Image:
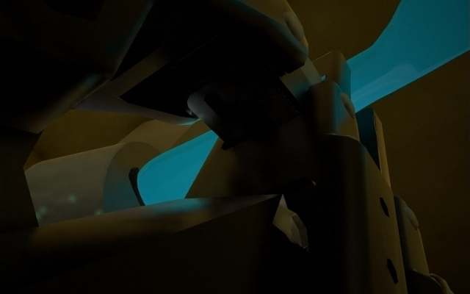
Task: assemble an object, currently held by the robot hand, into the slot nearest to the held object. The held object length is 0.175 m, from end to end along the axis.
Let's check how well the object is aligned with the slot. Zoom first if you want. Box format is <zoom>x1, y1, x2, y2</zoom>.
<zoom>90, 130, 220, 260</zoom>
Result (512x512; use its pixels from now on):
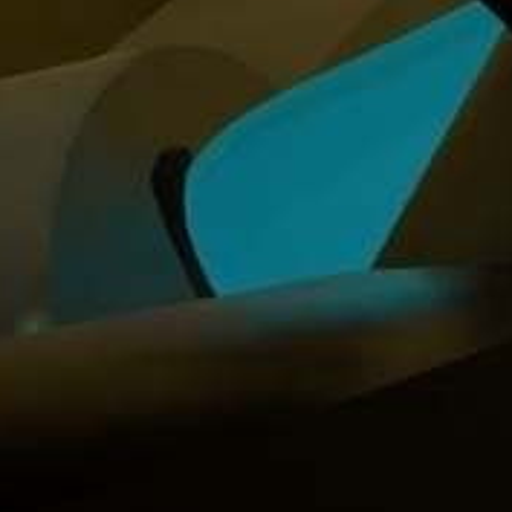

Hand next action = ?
Tilt the object's back end 17.7° down in the image, pivoting on its leading end. Move the object 1.8 mm away from the camera. Then guide it straight in.

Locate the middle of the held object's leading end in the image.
(227, 287)

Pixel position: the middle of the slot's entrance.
(224, 283)

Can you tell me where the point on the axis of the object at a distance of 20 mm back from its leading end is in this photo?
(395, 193)

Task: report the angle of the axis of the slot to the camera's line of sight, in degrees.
53.5°

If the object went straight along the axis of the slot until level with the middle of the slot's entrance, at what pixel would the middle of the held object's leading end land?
(213, 289)

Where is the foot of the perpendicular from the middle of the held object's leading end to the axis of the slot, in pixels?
(238, 281)

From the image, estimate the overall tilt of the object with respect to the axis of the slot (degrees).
17.7°
